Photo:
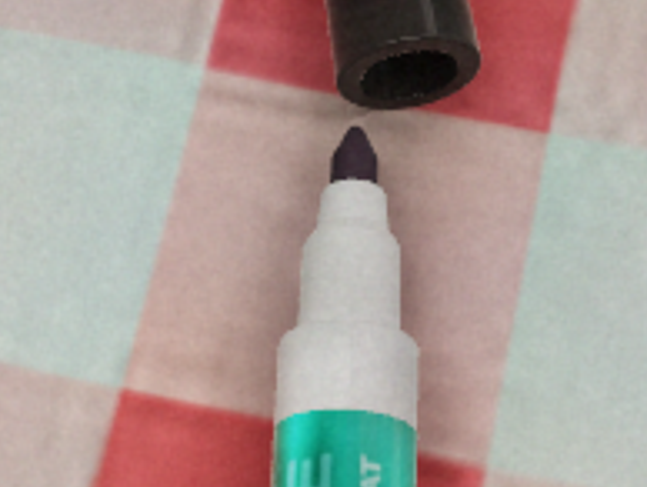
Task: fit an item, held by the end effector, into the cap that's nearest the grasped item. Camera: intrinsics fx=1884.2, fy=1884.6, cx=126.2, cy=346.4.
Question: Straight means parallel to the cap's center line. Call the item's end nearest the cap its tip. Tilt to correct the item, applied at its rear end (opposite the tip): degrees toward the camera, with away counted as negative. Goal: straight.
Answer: -4°

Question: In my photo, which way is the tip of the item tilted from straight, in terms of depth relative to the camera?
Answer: Away from the camera

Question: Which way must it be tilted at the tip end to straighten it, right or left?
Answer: left

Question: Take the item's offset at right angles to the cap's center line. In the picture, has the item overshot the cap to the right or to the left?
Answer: It has overshot to the left.

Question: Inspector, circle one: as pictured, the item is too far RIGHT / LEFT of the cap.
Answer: Left
